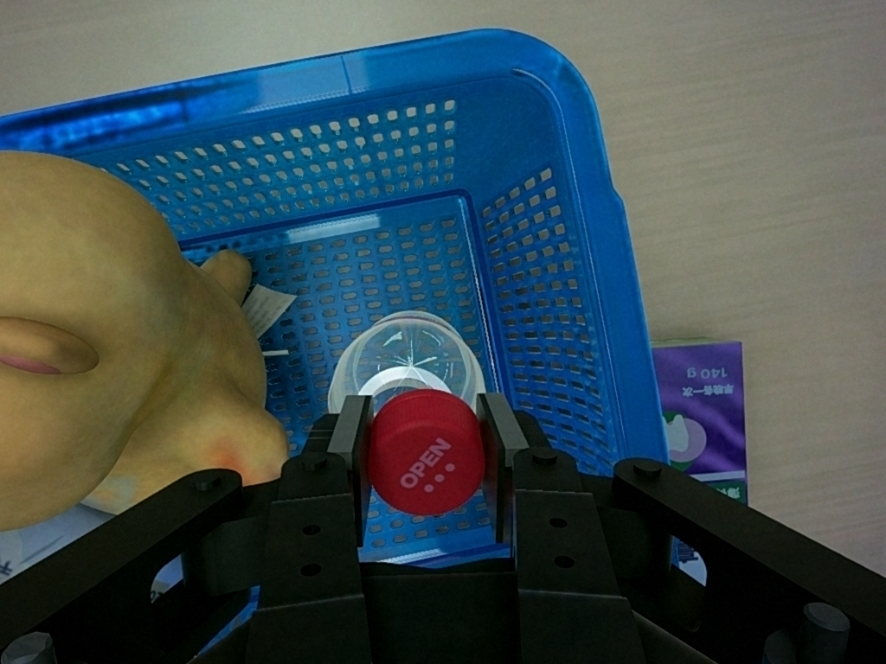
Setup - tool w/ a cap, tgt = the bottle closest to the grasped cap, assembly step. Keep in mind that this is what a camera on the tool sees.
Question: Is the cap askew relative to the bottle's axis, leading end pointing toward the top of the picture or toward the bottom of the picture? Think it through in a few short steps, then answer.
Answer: Leading end at (425, 437)
10 mm back along its center line: (426, 459)
If it were straight, that would be at (425, 446)
The difference has a component of 13.5 px toward the bottom of the picture
At about 4.03 px/mm, that's 13.5 / 4.03 = 3.3 mm
Its rear end leans asin(3.3 / 10) = 19° that way, so its leading end points toward the top of the picture
So: Up
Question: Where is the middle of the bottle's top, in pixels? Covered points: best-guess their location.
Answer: (405, 419)
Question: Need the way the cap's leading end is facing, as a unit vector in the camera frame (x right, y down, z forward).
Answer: [-0.05, -0.39, 0.92]
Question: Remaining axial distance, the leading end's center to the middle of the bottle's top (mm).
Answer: Hard to tell from nearly end-on: roughly 16 to 34 mm. A side view would help.
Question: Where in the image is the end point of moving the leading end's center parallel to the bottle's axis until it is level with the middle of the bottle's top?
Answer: (425, 419)
